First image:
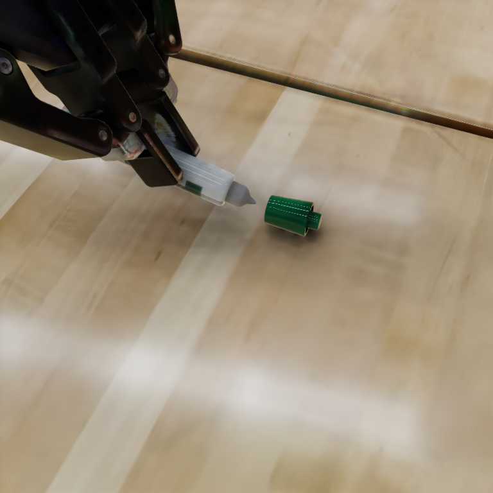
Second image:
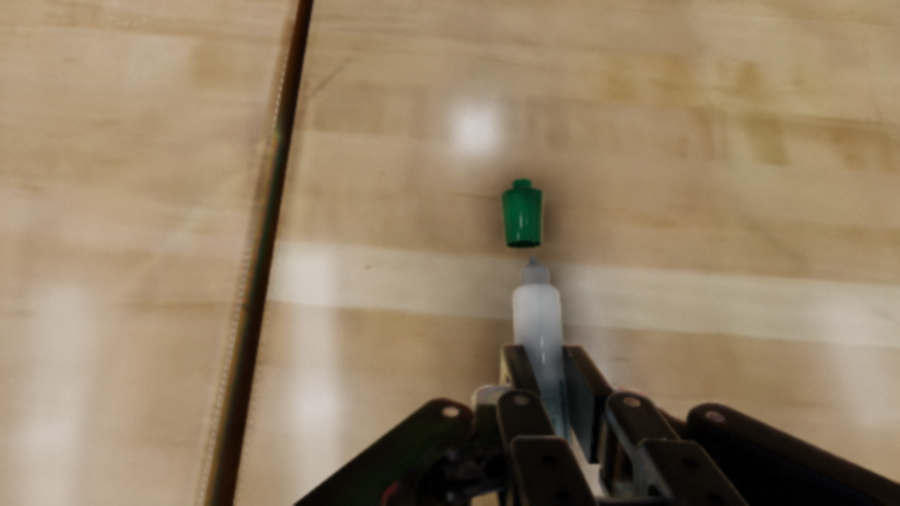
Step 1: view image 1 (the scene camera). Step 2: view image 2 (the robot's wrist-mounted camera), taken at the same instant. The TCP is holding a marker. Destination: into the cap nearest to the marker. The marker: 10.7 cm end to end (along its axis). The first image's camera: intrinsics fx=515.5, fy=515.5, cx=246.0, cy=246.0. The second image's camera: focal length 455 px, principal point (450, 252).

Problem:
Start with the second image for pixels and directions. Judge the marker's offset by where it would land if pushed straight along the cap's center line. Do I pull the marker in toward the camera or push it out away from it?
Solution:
Push it out away from the camera, 4.9 mm.
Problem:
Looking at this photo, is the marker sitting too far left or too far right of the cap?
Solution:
It's sitting too far right.
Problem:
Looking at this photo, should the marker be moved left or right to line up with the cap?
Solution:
It should be moved left.
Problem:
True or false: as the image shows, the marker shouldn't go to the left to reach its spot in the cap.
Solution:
False
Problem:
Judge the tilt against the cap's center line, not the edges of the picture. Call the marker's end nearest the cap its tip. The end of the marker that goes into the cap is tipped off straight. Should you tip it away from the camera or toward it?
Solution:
toward
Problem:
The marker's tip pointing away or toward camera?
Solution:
away
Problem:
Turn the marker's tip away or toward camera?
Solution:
toward
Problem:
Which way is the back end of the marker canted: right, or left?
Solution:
It's canted right.
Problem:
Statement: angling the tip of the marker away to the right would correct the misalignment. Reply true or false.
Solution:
true
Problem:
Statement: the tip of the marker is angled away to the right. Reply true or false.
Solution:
false
